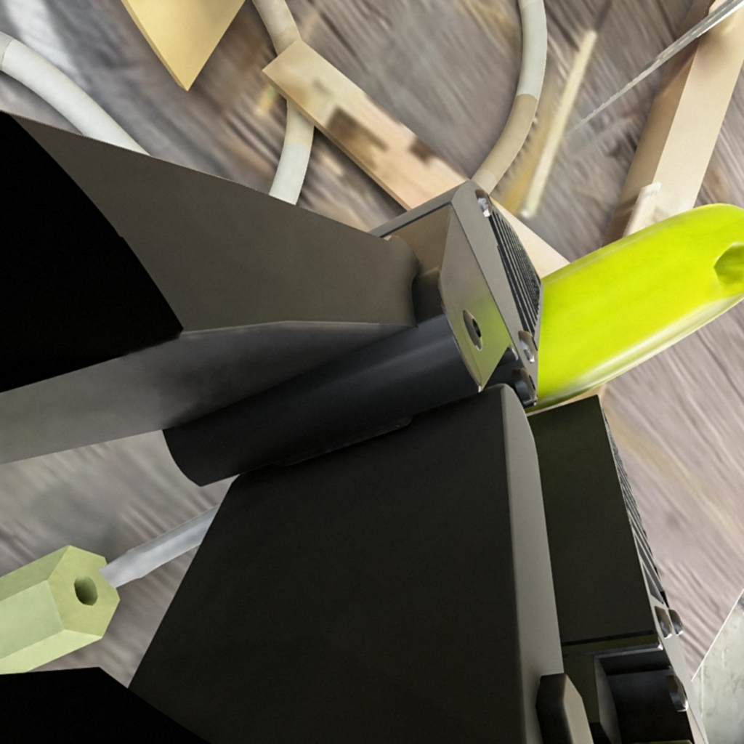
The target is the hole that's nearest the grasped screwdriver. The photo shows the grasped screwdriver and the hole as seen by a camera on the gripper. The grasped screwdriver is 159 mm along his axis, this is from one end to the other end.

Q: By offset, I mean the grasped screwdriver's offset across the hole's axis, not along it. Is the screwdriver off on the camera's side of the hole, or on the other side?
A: the camera's side
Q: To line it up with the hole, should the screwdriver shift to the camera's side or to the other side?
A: the other side
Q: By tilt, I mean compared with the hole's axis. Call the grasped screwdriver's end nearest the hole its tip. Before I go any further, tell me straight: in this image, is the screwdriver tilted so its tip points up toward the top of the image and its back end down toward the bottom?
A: No
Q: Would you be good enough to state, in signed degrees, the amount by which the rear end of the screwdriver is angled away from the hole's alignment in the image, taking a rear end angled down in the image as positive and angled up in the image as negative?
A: -3°
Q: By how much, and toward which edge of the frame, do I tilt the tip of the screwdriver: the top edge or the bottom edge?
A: 3° toward the top edge
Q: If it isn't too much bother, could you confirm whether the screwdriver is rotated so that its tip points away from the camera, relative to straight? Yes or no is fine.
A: No
